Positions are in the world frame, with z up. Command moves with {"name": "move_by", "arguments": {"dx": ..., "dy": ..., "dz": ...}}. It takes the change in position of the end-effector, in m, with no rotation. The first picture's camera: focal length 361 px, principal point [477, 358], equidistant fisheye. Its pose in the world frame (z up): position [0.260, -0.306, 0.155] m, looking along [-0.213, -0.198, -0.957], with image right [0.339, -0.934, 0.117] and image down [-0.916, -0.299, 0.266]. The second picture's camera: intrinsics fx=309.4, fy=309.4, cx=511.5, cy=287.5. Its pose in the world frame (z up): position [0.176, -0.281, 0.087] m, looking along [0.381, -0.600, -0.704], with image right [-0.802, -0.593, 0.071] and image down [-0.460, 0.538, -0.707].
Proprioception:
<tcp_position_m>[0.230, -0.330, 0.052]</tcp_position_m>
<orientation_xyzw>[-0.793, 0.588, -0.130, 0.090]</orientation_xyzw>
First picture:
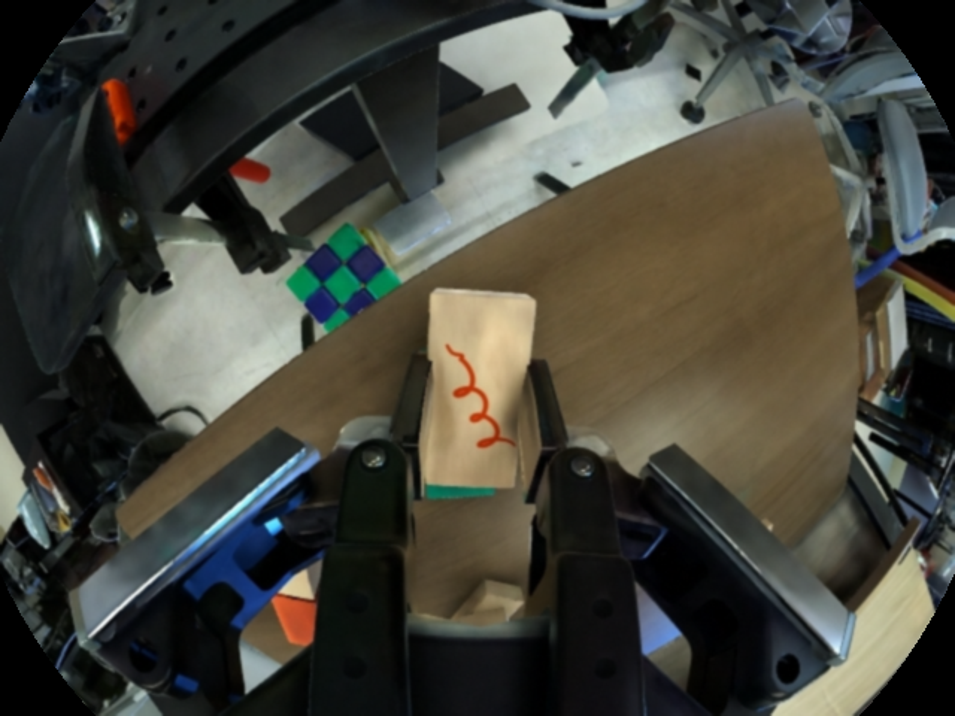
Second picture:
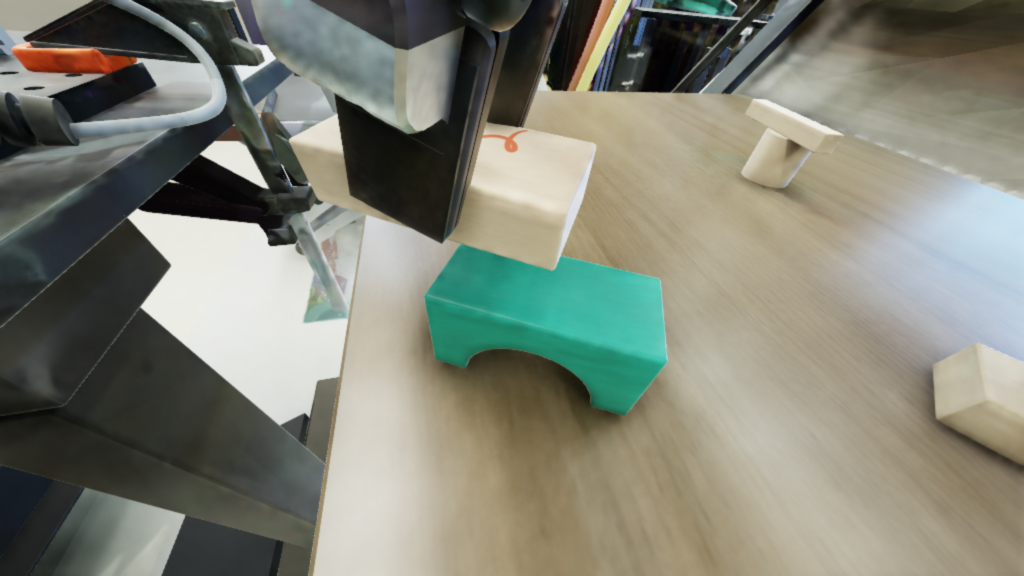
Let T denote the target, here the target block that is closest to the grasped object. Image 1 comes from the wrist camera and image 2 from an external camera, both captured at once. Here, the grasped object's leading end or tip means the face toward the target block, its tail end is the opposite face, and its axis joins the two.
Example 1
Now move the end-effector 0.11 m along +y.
{"name": "move_by", "arguments": {"dx": 0.000, "dy": 0.110, "dz": 0.000}}
